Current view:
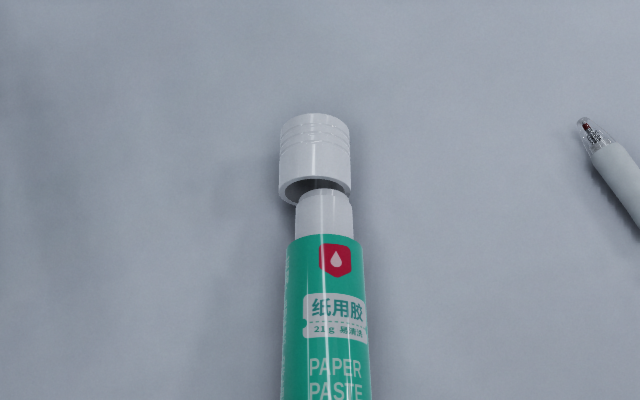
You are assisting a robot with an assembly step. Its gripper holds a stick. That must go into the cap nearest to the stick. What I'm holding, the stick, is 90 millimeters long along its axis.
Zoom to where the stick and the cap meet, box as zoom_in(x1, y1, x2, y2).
zoom_in(180, 100, 480, 400)
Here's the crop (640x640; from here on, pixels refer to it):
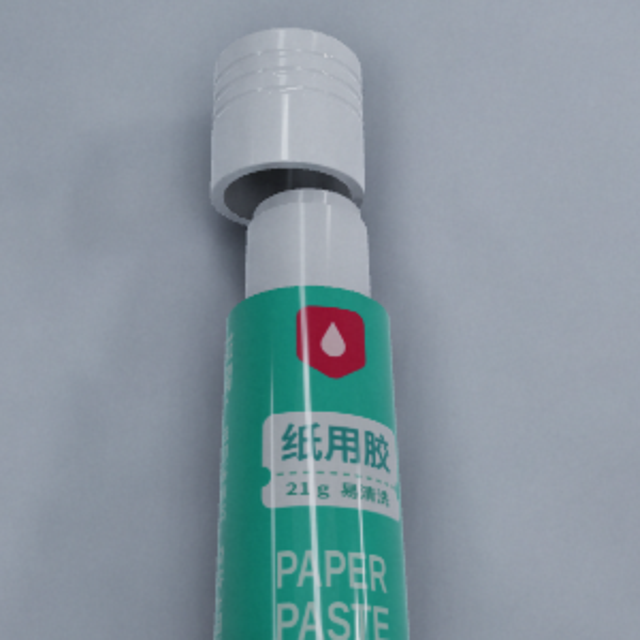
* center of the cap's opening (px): (287, 199)
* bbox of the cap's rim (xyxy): [223, 168, 352, 226]
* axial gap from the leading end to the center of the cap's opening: 3 mm
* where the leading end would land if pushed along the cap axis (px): (306, 204)
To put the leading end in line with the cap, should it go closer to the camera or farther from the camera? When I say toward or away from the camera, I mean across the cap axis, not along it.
closer
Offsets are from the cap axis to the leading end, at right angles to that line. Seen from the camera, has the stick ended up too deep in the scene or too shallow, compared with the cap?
Too deep
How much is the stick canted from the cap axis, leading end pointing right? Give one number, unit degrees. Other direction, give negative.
0
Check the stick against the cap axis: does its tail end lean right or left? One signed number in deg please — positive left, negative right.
0
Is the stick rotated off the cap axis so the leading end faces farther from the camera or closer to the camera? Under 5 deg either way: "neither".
farther
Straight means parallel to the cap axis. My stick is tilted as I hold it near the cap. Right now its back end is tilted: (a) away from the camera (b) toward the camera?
b
